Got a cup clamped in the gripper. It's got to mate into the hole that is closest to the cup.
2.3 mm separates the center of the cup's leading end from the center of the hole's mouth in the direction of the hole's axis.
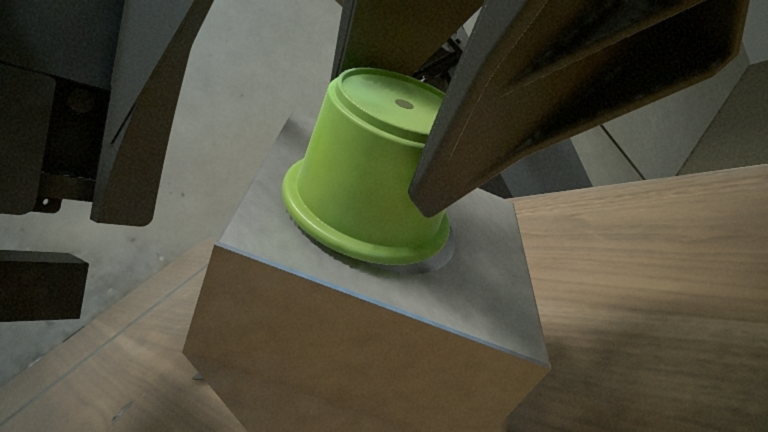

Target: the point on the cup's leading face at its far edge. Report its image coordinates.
[385, 170]
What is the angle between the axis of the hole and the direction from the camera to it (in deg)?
58
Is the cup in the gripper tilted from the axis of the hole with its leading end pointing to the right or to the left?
Right
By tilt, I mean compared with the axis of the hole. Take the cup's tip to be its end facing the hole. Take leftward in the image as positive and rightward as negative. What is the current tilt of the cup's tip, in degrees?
-5°
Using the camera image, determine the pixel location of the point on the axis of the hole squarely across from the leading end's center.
[380, 205]
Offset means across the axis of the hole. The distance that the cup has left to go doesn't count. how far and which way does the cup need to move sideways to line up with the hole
3.4 mm right
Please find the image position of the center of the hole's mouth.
[377, 211]
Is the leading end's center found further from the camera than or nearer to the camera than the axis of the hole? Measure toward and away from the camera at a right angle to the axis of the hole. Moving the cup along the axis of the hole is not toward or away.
Nearer
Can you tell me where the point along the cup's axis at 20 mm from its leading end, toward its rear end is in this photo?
[387, 149]
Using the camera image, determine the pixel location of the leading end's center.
[366, 207]
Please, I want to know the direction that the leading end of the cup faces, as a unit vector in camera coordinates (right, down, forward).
[-0.31, 0.78, 0.54]
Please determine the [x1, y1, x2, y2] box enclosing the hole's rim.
[294, 159, 454, 274]
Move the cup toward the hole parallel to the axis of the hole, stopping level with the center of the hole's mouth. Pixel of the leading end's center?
[363, 213]
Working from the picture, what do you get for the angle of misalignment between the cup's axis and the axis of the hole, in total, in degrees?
5
